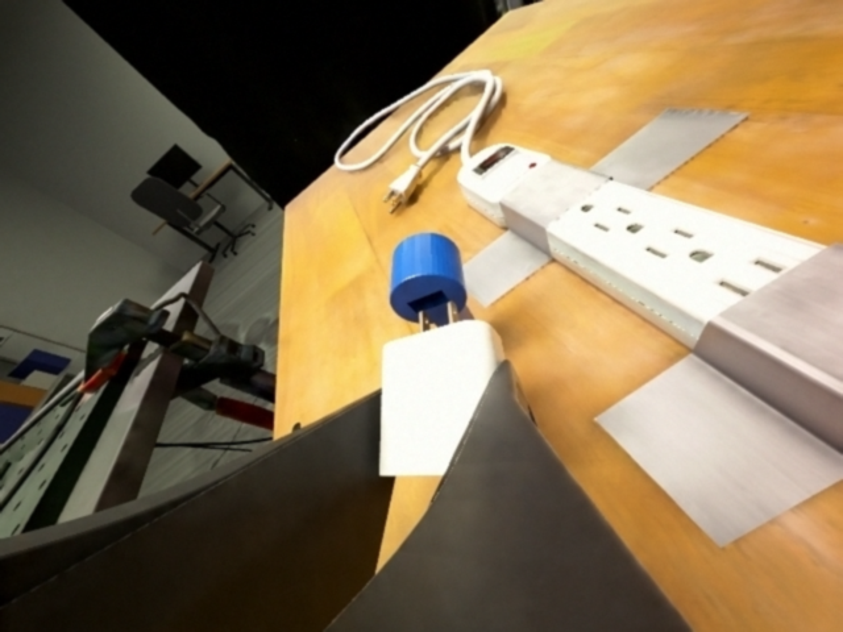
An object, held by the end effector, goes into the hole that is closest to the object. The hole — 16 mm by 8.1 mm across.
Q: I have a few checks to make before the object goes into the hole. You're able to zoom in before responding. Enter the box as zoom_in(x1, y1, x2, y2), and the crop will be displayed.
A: zoom_in(340, 270, 520, 450)
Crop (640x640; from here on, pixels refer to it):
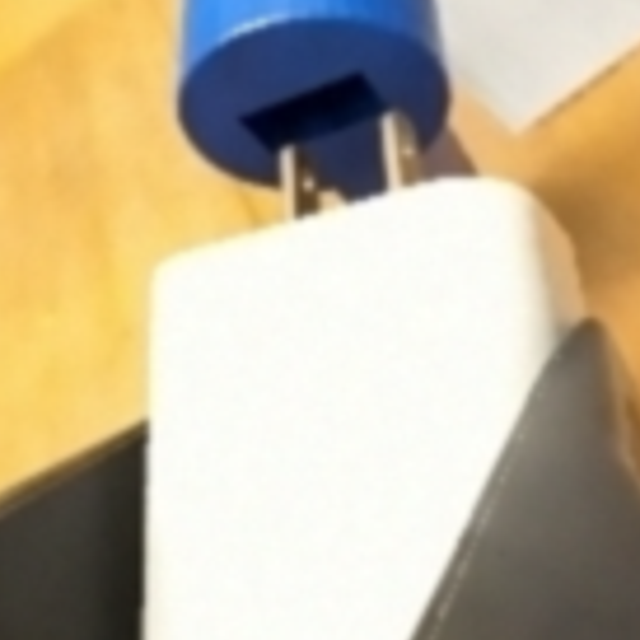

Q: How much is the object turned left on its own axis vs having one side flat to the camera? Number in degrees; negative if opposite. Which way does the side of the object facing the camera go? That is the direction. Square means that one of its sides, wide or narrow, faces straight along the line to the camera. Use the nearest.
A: 25.5

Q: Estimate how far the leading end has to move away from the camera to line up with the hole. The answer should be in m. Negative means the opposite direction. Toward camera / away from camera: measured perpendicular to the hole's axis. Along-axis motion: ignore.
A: 0.0003

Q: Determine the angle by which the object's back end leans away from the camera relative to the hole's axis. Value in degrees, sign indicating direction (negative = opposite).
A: 8.5

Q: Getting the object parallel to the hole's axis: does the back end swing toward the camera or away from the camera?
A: Toward

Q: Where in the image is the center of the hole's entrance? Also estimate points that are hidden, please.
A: (313, 114)

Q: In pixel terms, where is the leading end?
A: (347, 133)

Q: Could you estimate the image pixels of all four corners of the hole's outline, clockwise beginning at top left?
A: (237, 117), (360, 71), (390, 111), (272, 154)

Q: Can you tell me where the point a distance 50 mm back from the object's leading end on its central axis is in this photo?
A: (387, 619)

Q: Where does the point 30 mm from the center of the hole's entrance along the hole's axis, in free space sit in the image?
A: (323, 351)

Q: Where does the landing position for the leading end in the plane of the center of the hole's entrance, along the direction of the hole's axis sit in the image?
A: (345, 111)

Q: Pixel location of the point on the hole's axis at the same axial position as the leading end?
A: (314, 137)
